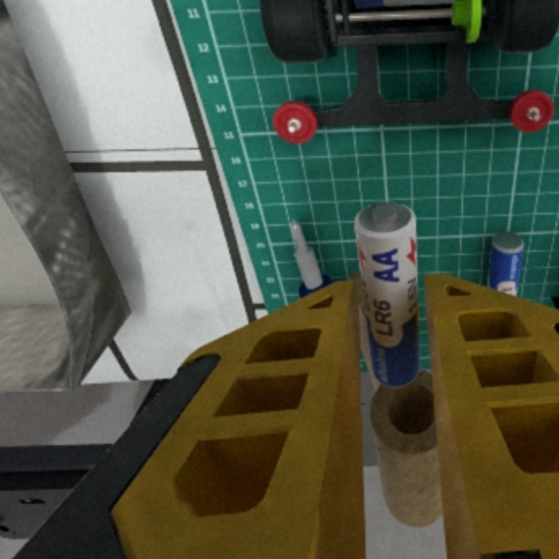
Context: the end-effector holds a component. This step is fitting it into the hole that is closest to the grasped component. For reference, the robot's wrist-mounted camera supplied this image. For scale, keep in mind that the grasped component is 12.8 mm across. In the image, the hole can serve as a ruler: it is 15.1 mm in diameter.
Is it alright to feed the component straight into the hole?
Not yet. Shift the component 4 mm right and 2 mm to the far side. Then guide it straight in.
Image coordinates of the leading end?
(396, 367)
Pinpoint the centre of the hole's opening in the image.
(412, 407)
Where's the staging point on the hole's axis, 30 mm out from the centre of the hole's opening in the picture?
(408, 343)
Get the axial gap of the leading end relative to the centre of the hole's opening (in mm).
23 mm
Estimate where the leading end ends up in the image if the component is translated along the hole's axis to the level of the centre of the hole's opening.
(401, 415)
